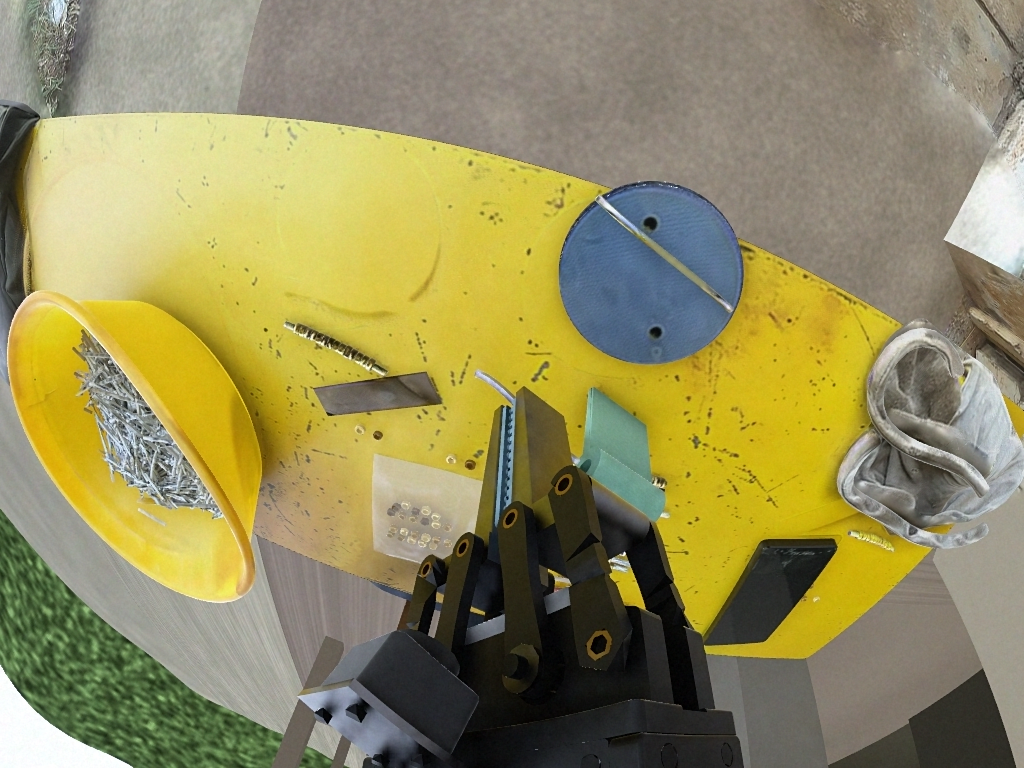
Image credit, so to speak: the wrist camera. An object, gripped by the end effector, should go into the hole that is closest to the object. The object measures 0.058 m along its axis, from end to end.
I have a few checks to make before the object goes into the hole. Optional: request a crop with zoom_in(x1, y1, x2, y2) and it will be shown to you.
zoom_in(540, 410, 640, 510)
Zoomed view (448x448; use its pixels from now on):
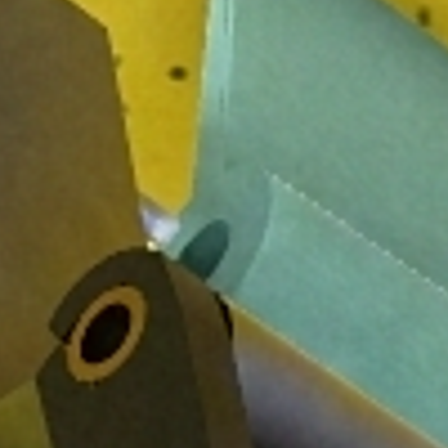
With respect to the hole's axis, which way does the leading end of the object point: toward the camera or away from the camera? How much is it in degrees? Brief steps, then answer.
If it were straight, the object would be seen about 66° from end-on
It's seen about 72° from end-on
Its rear end leans 72 - 66 = 6° away from the camera, so its leading end points toward the camera
Final answer: toward, 6 deg
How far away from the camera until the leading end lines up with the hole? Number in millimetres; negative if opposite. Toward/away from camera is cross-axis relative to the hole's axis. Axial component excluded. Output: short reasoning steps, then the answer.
Leading end at (172, 237), hole at (198, 259)
Gap along the axis ≈ 2.8 mm
Pushed straight in, it lands at (195, 252)
Its miss has a component of 6.6 px away from the camera
Scale that way ≈ 4.43 px/mm
Offset = 6.6 / 4.43 = 1.5 mm
Final answer: -1.5
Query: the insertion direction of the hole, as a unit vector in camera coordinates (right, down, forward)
[0.81, 0.55, 0.20]
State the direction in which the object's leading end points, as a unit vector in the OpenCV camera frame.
[0.72, 0.69, 0.08]
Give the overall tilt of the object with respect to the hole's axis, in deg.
12 deg
